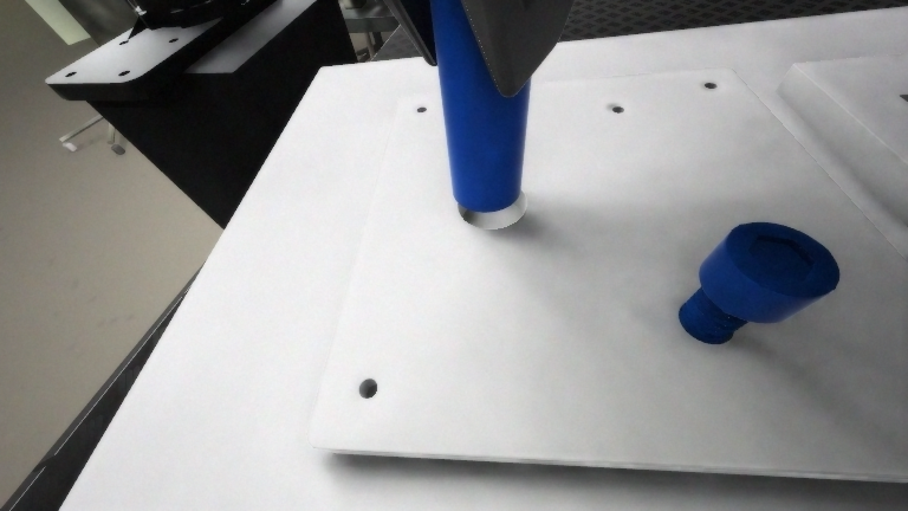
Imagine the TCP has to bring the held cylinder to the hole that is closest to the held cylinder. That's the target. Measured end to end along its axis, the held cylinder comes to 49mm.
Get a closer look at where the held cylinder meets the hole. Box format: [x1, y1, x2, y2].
[390, 40, 660, 310]
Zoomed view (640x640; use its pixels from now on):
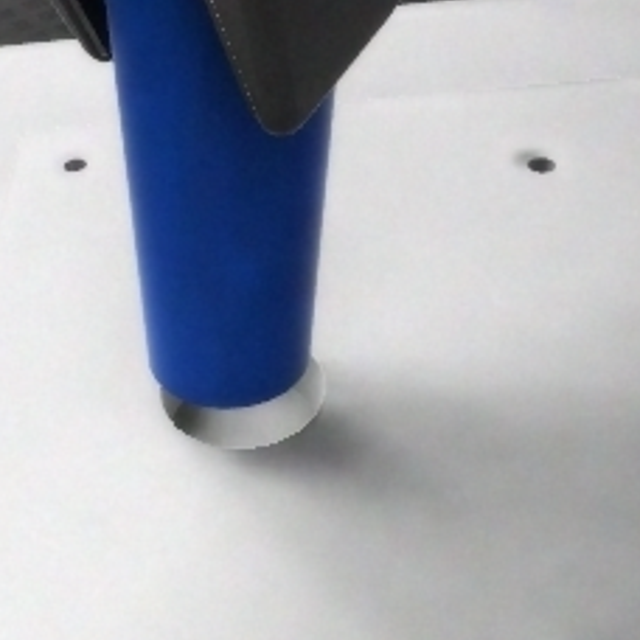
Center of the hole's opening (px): (241, 385)
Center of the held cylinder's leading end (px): (228, 355)
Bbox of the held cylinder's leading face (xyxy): [148, 305, 309, 412]
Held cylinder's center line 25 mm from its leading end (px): (225, 92)
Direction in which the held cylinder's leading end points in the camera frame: [0.09, 0.61, 0.78]
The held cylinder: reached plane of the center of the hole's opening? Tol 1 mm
No
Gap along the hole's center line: 5.8 mm
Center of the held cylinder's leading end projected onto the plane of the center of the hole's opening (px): (230, 396)
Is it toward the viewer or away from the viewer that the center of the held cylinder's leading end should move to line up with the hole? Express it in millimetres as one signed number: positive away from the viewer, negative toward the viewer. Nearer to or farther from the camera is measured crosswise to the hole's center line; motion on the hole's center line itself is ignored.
1.5
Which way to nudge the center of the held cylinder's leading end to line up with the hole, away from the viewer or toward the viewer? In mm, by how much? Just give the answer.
Away, 1.5 mm
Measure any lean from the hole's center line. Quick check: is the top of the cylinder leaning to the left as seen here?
No.
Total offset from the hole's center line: 2.0 mm
